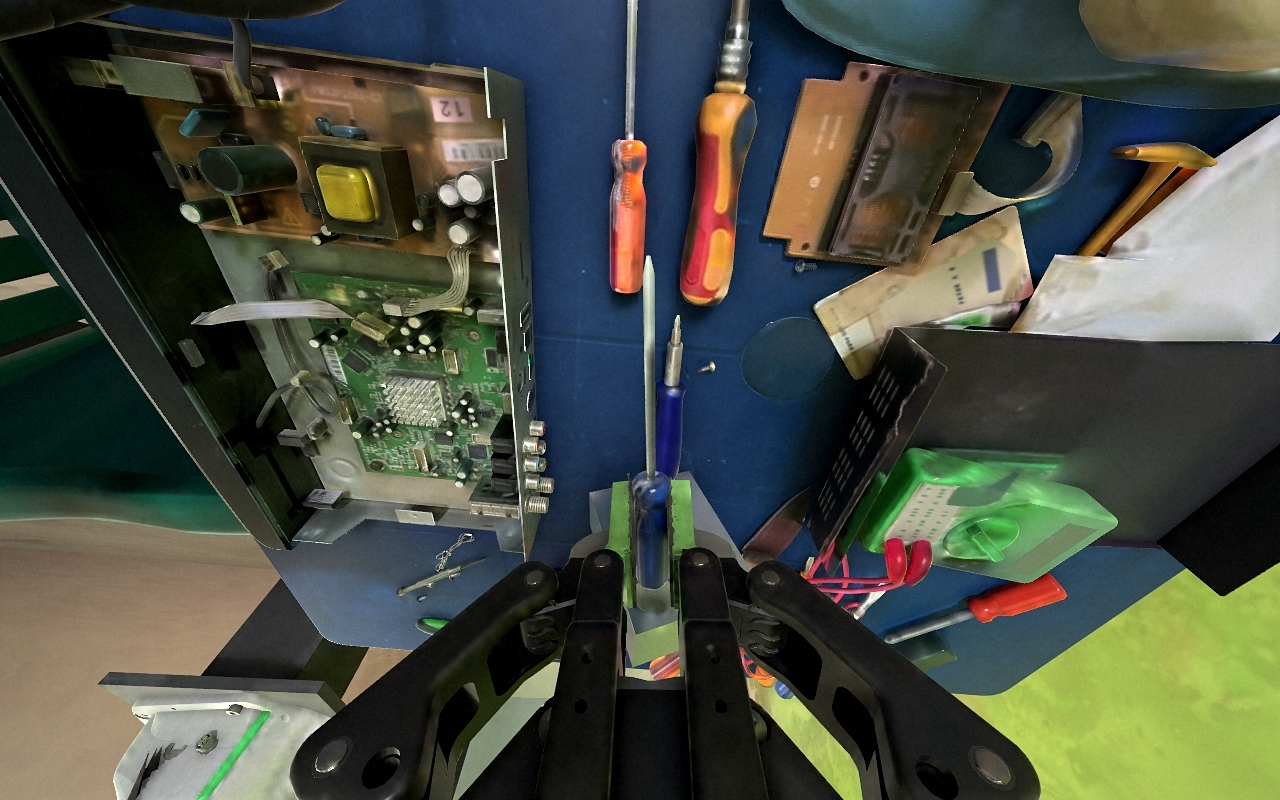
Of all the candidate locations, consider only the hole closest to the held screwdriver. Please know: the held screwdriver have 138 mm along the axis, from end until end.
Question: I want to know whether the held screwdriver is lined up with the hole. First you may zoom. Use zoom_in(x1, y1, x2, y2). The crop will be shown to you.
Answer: zoom_in(570, 480, 750, 660)
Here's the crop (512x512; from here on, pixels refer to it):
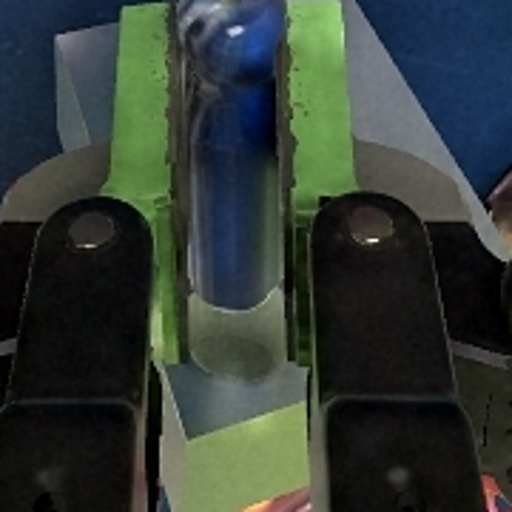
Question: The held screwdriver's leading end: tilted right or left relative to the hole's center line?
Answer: Right
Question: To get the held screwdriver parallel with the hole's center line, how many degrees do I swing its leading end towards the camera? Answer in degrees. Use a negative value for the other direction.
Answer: 0
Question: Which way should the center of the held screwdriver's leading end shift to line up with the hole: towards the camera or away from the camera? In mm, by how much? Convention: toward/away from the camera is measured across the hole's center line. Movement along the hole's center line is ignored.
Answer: Away, 3.1 mm
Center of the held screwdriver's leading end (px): (234, 275)
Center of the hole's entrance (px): (237, 323)
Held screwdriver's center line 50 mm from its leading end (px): (231, 51)
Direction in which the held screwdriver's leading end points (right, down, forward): [0.02, 0.84, 0.55]
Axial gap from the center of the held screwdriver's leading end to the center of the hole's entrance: 18.3 mm
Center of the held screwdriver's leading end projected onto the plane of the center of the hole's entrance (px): (226, 339)
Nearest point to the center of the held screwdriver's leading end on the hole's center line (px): (245, 259)
